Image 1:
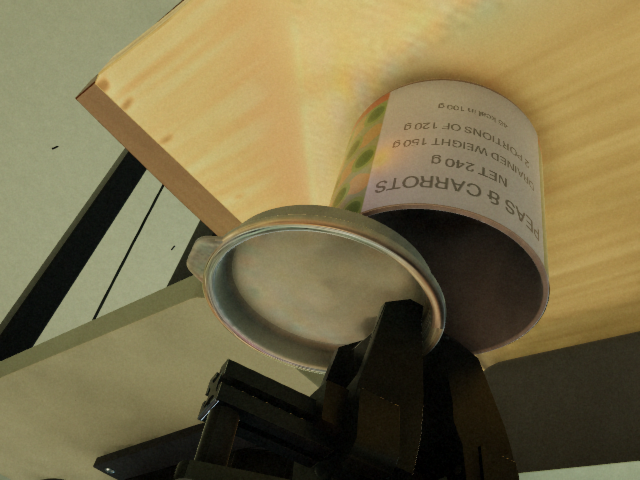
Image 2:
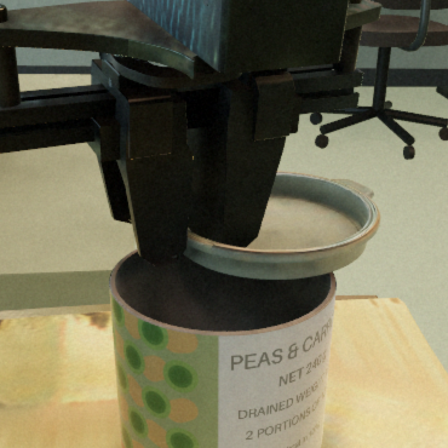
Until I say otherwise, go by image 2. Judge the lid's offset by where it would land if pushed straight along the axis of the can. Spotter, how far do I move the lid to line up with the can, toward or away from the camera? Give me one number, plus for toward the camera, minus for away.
+23.0 mm
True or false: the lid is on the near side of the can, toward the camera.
False
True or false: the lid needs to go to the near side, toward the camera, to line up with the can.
True
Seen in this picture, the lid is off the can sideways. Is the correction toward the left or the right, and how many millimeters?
Toward the left, 13.4 mm
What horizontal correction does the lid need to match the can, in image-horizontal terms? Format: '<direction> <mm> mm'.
left 13.4 mm
